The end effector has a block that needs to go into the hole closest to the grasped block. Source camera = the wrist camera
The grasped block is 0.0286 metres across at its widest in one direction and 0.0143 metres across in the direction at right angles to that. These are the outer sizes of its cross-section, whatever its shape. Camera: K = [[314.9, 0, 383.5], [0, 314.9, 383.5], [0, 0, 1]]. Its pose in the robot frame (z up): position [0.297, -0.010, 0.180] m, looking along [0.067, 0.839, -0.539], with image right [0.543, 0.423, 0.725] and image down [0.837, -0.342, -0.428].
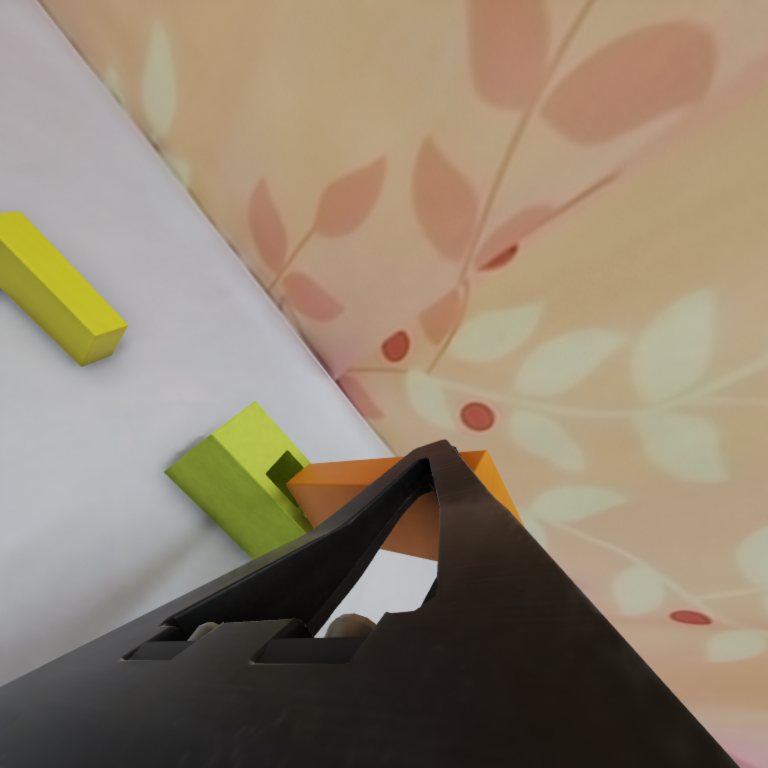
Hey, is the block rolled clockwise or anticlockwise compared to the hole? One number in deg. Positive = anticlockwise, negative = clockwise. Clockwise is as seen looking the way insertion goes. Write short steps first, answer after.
Across its leading end, its midline runs from (297, 473) to (329, 524)
Matched to the hole, that would run from (294, 475) to (331, 521)
So it's rolled about 7° clockwise
=> -7
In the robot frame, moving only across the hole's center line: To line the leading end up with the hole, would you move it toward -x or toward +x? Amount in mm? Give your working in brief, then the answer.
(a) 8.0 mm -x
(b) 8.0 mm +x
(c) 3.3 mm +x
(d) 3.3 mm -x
Move toward the bottom of the picture ≈ -8.0 mm, along [0.94, -0.34, 0.00]
Move further from the camera ≈ -1.5 mm, along [0.34, 0.94, 0.00]
x: -8.0 × 0.94 + -1.5 × 0.34 = -8.0 mm
=> a
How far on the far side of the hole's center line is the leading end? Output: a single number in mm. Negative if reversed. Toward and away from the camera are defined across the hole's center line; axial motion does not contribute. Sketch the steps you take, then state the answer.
Leading end at (313, 499), hole at (299, 485)
Gap along the axis ≈ 4.9 mm
Pushed straight in, it lands at (307, 501)
Its miss has a component of 2.8 px further from the camera
Scale that way ≈ 1.87 px/mm
Offset = 2.8 / 1.87 = 1.5 mm
=> 1.5
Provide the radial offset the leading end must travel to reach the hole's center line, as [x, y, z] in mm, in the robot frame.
[-8.1, 1.3, 0.0]
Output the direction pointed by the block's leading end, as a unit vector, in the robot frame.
[-0.15, 0.22, -0.97]
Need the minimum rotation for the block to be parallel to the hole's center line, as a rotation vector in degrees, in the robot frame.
[-13, -8, 0]
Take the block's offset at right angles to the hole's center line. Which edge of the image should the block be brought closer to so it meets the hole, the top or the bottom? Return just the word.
top
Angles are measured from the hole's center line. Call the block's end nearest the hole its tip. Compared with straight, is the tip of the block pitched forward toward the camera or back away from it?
The tip is pitched back away from the camera.
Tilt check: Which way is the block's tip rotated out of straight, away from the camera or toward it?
The tip is rotated 9° away from the camera.
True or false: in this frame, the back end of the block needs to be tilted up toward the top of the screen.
True
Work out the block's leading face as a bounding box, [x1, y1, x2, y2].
[284, 463, 339, 536]
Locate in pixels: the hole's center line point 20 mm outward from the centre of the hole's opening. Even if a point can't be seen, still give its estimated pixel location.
(326, 473)
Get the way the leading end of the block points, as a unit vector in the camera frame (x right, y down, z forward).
[-0.69, 0.22, 0.69]
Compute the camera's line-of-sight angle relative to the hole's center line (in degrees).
36°
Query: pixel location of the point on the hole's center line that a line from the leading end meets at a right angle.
(305, 482)
